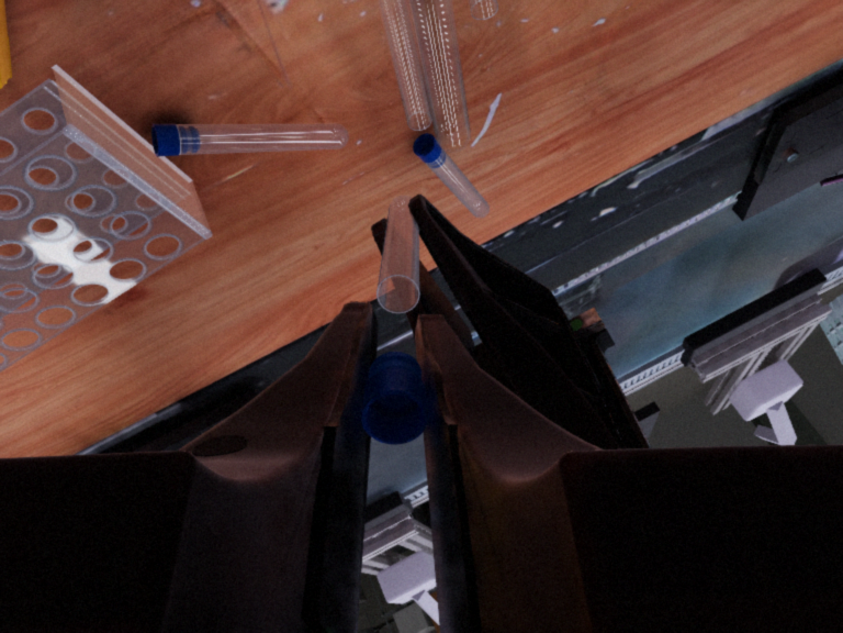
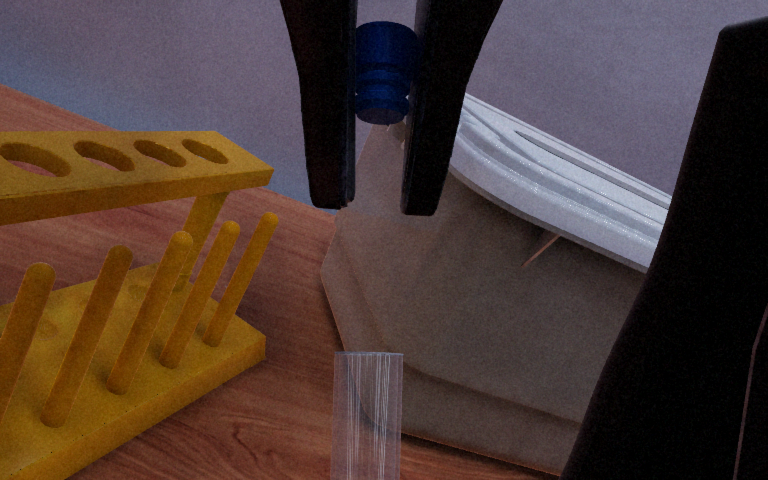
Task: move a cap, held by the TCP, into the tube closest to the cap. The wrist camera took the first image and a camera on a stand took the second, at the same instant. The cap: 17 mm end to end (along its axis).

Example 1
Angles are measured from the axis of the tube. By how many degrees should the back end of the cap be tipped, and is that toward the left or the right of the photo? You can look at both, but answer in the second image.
1.5°, toward the left.
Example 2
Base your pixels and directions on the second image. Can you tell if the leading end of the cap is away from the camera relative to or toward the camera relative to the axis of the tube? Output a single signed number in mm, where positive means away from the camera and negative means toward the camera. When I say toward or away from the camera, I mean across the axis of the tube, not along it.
4.9
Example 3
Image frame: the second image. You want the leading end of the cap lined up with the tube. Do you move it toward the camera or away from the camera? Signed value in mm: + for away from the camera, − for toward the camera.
-4.9
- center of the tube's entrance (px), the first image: (398, 294)
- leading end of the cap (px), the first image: (395, 369)
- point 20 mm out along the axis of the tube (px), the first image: (395, 330)
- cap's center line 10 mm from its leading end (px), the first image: (394, 397)
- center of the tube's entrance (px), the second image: (368, 353)
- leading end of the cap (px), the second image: (380, 116)
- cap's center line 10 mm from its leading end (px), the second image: (383, 68)
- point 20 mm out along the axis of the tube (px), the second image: (372, 241)
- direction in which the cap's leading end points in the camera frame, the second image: [-0.05, 0.98, -0.19]
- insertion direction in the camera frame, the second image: [-0.03, 0.98, -0.19]
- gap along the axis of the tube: 45.5 mm
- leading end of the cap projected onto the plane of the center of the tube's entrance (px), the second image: (373, 354)
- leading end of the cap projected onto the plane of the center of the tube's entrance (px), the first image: (401, 278)
